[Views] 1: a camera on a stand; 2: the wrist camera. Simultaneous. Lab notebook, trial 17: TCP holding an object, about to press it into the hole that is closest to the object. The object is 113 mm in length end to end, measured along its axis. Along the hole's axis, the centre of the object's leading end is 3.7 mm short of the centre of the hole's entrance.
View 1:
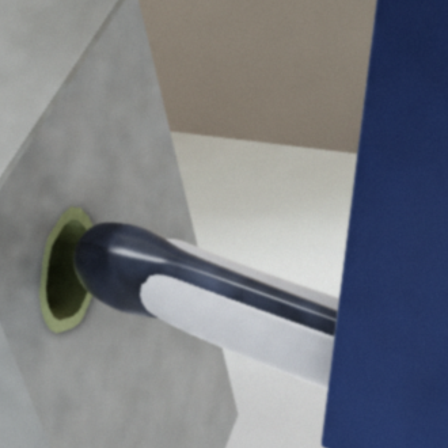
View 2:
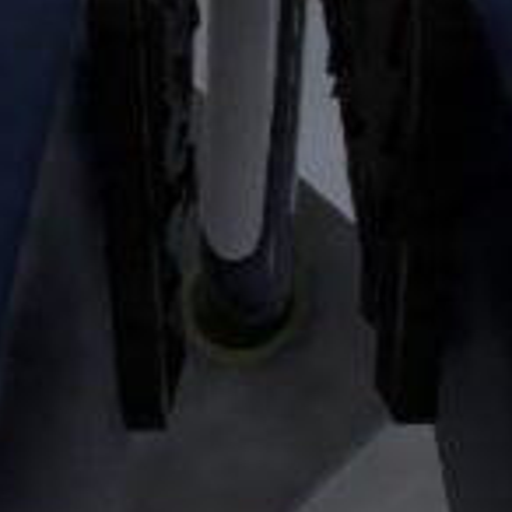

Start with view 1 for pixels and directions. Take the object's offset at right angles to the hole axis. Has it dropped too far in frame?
No
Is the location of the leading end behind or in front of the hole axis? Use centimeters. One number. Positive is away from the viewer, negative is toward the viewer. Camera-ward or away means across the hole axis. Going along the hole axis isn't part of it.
-0.22
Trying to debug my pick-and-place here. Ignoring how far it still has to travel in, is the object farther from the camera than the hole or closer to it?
Closer
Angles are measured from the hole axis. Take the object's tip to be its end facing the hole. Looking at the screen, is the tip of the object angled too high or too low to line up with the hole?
Too high
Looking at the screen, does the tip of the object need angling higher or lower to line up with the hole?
Lower
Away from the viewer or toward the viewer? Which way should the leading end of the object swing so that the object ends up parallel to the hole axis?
toward
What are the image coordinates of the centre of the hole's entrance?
[70, 270]
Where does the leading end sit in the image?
[92, 256]
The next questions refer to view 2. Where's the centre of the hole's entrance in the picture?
[242, 297]
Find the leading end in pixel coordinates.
[248, 293]
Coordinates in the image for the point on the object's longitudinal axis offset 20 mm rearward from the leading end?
[249, 144]
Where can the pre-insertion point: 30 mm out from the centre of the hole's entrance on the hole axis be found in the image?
[163, 95]
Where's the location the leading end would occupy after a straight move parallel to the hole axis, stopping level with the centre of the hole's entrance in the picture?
[256, 315]
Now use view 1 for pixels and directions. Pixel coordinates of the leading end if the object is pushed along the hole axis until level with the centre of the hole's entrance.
[65, 252]
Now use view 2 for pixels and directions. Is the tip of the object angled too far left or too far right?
Too far left
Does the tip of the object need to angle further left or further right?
Further right
